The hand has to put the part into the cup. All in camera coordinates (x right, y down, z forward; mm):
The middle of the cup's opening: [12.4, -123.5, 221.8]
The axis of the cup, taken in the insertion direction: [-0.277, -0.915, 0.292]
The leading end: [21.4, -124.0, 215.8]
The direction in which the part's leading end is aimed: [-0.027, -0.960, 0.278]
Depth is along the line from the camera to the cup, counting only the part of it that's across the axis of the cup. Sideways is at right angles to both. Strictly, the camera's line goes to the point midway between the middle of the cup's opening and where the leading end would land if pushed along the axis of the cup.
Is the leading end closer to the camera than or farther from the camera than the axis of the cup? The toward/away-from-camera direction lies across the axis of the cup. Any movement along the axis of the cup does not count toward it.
Closer
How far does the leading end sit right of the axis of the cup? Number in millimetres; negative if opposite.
10
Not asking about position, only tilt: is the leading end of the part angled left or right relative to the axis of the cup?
Right
